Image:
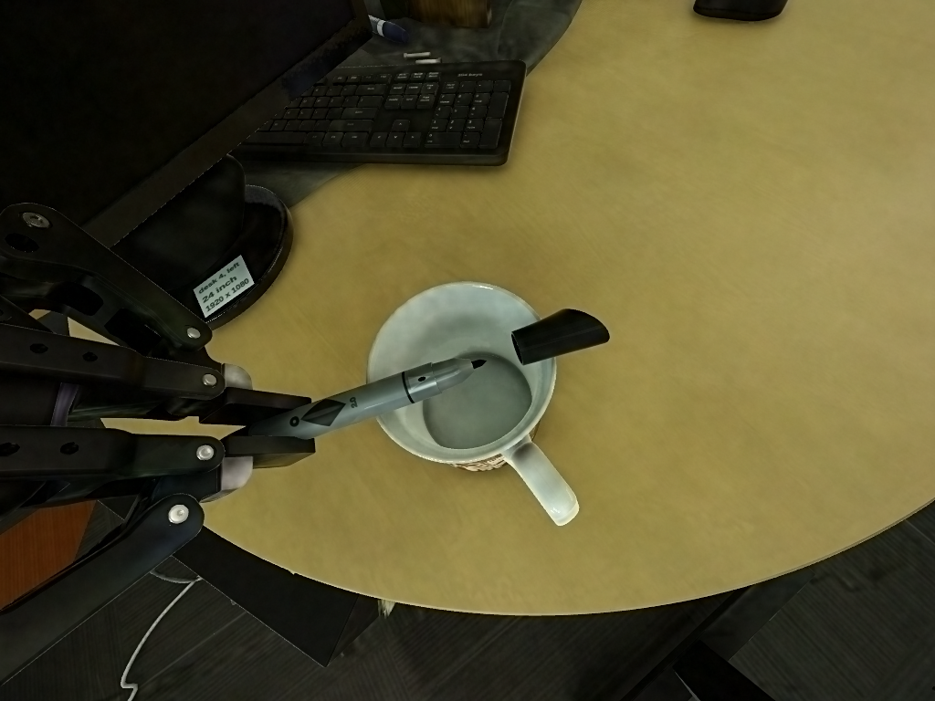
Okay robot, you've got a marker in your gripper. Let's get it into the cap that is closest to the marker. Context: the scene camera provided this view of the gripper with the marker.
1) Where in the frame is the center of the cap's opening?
(517, 348)
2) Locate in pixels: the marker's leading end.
(487, 360)
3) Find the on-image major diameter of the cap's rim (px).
31 px
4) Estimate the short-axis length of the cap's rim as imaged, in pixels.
4 px
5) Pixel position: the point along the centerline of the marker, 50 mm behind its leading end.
(382, 396)
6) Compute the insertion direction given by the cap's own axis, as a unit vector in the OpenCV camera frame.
[0.95, -0.31, -0.02]
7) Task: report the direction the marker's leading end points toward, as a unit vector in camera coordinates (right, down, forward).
[0.95, -0.32, 0.00]
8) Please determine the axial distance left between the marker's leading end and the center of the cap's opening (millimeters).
14.2 mm
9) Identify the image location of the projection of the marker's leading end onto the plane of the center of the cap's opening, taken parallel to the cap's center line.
(517, 350)
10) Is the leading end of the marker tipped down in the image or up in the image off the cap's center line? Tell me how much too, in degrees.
Up, 1°
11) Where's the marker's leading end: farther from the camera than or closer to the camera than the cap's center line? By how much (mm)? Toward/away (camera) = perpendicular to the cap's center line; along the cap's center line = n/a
Can't tell exactly from this view: somewhere between 11.0 mm closer and 5.0 mm farther. I'd look again from closer, or from another side.
